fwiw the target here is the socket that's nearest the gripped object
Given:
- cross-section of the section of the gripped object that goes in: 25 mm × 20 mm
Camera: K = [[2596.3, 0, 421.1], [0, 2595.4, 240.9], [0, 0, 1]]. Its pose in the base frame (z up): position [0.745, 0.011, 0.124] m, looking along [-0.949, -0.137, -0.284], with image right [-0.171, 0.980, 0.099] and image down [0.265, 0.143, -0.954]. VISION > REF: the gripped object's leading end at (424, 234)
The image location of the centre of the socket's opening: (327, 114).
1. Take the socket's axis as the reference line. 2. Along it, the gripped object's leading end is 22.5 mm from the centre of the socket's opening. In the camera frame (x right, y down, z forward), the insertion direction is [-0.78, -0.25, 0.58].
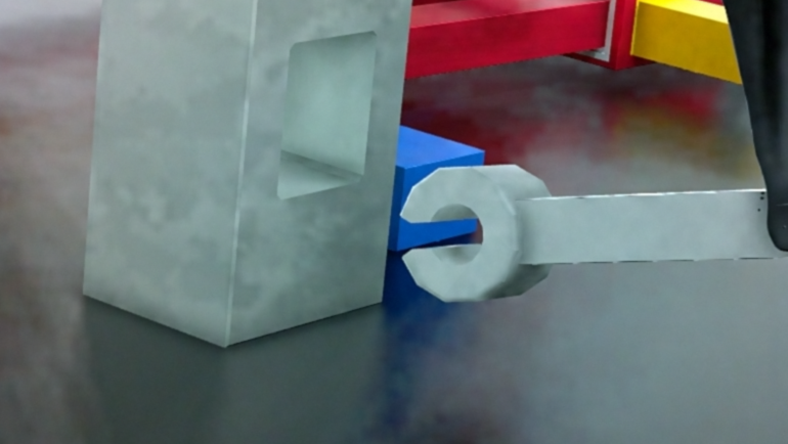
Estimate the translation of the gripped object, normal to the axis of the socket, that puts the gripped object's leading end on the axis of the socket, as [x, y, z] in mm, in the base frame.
[4.2, -2.3, 19.1]
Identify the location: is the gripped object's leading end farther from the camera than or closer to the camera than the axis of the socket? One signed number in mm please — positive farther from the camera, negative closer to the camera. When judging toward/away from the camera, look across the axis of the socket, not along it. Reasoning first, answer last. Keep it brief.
Leading end at (424, 234), socket at (327, 114)
Gap along the axis ≈ 22.5 mm
Pushed straight in, it lands at (335, 205)
Its miss has a component of 34.1 px farther from the camera
Scale that way ≈ 3.16 px/mm
Offset = 34.1 / 3.16 = 10.8 mm
=> 10.8
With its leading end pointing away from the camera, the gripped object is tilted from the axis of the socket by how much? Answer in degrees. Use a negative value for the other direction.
-5
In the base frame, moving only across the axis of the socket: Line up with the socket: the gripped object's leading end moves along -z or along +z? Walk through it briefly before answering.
Move down in the image ≈ -16.4 mm, along [0.29, -0.16, -0.95]
Move farther from the camera ≈ -10.8 mm, along [-0.83, 0.46, -0.33]
z: -16.4 × -0.95 + -10.8 × -0.33 = 19.1 mm
=> +z
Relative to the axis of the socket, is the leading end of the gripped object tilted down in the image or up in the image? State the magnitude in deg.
down, 17 degrees
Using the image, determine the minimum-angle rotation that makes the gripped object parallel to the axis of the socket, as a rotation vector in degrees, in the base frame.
[-13, 7, -11]
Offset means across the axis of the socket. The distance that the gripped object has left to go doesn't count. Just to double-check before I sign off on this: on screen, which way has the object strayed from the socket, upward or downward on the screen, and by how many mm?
Downward, 16.4 mm
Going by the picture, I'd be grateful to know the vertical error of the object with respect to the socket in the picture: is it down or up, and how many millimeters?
Down, 16.4 mm
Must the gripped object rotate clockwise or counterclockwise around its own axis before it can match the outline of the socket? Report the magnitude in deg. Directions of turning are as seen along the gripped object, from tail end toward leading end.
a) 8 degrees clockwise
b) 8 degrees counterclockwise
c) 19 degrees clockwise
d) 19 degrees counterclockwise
b
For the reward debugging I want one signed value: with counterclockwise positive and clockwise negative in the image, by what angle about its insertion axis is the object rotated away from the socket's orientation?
-8°
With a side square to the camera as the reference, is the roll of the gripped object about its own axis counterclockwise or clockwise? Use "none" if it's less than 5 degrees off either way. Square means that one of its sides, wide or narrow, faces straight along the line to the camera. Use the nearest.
none
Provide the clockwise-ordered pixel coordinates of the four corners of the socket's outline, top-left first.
(290, 43), (377, 29), (363, 181), (276, 200)
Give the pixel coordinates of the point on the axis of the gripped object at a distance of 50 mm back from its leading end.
(665, 226)
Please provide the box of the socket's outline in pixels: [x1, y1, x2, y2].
[276, 29, 377, 200]
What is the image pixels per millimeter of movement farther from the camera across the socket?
3.2
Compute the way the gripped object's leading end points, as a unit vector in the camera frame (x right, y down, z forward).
[-0.88, 0.03, 0.48]
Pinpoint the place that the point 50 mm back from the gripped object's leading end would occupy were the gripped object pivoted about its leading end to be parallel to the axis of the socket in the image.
(640, 304)
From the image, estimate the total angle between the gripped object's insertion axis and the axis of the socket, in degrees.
18 degrees
